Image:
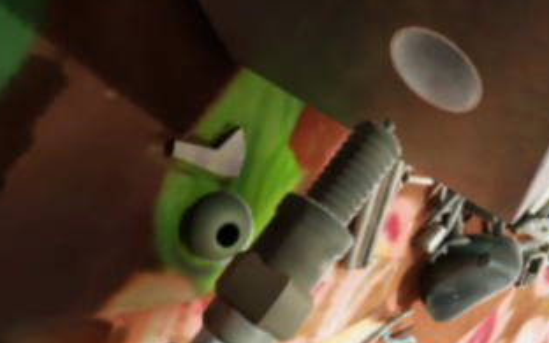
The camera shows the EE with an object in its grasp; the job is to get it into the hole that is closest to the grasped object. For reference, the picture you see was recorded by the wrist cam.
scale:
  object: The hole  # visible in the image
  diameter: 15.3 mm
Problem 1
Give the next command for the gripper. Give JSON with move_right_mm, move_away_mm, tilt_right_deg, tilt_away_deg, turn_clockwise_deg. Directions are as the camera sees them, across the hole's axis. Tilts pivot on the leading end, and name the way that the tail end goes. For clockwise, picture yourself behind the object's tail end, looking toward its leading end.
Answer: {"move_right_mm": 0.2, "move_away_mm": -5.5, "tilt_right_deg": -3, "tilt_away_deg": 3, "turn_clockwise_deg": 0}
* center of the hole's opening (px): x=433, y=72
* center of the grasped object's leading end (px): x=390, y=122
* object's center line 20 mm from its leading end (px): x=321, y=217
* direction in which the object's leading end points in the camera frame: [0.59, -0.81, 0.01]
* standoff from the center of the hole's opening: 7.9 mm
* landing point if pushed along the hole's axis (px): x=421, y=86
